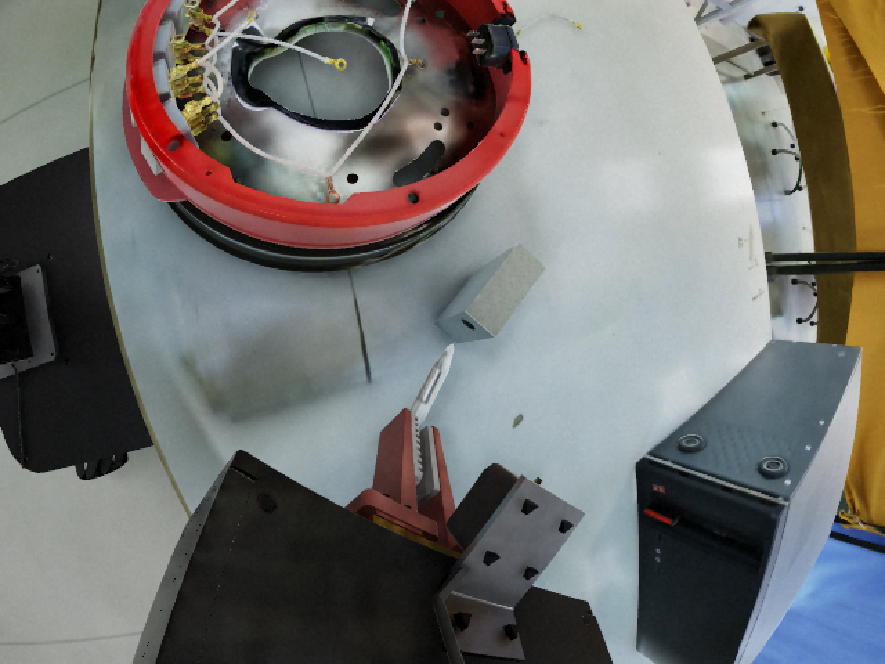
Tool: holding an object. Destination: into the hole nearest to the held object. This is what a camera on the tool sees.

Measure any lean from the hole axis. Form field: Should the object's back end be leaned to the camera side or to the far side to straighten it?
The back end should be leaned 12° to the far side.
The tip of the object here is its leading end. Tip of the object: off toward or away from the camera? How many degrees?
Away, 12°
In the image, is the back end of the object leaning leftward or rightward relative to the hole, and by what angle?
Rightward, 10°
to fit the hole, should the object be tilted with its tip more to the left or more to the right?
right
